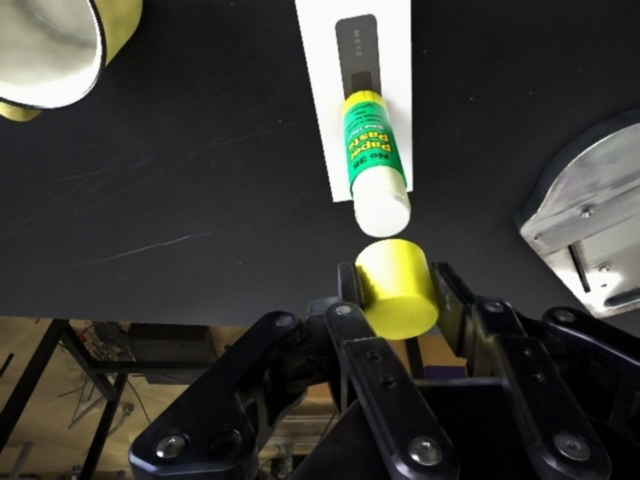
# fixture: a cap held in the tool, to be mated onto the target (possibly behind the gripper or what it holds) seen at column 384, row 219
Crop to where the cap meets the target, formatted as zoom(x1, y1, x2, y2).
zoom(280, 150, 500, 370)
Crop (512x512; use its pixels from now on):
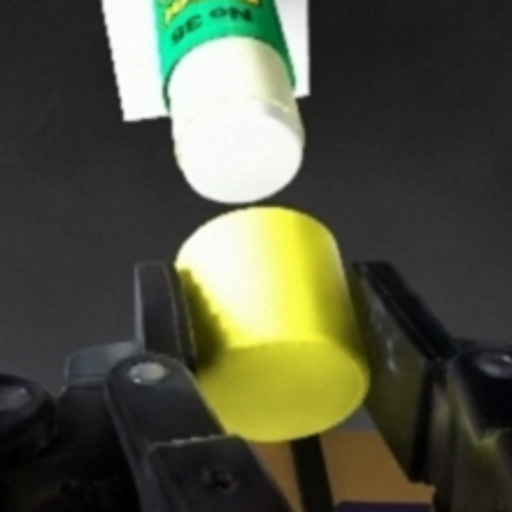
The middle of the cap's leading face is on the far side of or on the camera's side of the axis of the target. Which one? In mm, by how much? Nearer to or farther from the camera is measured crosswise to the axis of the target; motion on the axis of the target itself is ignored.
far side, 1 mm
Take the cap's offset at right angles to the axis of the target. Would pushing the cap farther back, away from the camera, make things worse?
Yes
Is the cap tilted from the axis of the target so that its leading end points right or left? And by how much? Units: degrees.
0 degrees
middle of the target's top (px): x=242, y=162
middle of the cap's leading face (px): x=256, y=265
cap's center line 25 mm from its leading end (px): x=275, y=374
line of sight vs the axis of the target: 43 degrees
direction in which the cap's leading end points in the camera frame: [0.00, -0.69, 0.73]
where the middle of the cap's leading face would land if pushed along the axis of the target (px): x=238, y=168
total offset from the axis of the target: 2 mm
